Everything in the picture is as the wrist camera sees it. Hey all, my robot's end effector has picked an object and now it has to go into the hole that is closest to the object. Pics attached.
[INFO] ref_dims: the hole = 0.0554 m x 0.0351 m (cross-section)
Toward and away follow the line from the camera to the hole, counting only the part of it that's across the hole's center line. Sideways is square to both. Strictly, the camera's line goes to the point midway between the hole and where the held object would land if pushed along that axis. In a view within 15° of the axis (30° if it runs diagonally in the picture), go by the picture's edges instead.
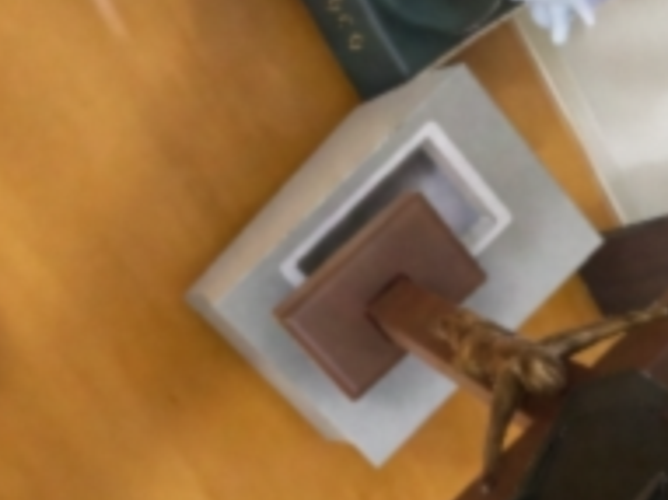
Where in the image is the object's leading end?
(374, 292)

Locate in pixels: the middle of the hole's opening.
(399, 242)

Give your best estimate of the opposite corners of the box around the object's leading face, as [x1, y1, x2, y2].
[268, 187, 474, 394]

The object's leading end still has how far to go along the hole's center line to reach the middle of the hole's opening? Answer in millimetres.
Can't tell exactly at this size: probably 0 to 25 mm. A closer look would settle it.

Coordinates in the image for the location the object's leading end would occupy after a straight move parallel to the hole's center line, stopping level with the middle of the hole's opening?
(366, 288)

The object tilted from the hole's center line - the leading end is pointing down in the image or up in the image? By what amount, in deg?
1° down

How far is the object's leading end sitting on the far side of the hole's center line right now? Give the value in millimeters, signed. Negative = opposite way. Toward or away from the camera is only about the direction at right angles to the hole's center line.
-4.0

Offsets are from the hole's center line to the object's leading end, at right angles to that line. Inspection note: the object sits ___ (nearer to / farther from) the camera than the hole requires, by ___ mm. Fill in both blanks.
Nearer to, 4.0 mm

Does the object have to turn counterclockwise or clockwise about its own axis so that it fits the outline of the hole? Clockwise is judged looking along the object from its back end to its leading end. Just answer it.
counterclockwise
